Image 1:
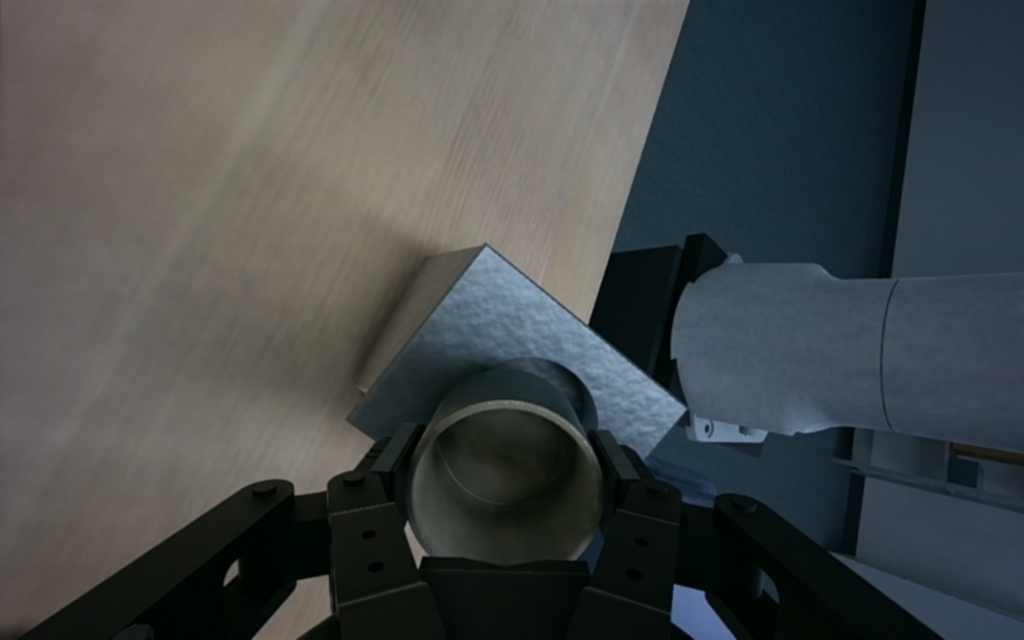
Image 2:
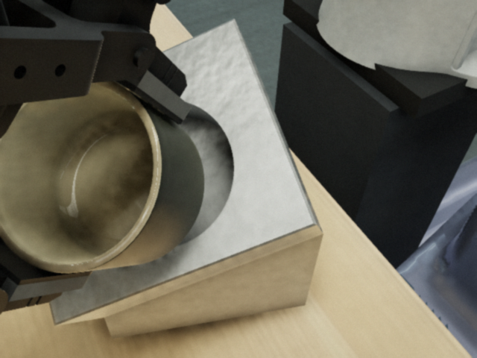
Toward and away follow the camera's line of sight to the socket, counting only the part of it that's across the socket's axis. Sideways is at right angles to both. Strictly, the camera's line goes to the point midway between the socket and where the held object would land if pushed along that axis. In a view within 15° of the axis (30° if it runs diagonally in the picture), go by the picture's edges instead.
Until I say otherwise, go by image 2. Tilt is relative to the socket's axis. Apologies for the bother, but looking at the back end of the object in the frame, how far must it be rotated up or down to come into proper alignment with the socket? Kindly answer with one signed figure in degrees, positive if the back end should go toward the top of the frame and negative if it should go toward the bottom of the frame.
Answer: +4°
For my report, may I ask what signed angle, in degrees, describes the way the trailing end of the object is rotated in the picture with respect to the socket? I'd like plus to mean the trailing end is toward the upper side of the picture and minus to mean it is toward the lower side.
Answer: -4°
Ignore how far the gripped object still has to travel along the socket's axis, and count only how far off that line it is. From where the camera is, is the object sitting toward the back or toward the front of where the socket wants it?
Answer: back
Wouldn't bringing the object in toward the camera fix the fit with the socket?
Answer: Yes
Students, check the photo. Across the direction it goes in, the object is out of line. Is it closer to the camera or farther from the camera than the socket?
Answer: Farther
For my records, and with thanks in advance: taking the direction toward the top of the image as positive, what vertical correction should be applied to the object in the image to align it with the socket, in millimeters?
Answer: +9.0 mm
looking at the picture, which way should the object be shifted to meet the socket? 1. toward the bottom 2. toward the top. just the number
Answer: 2
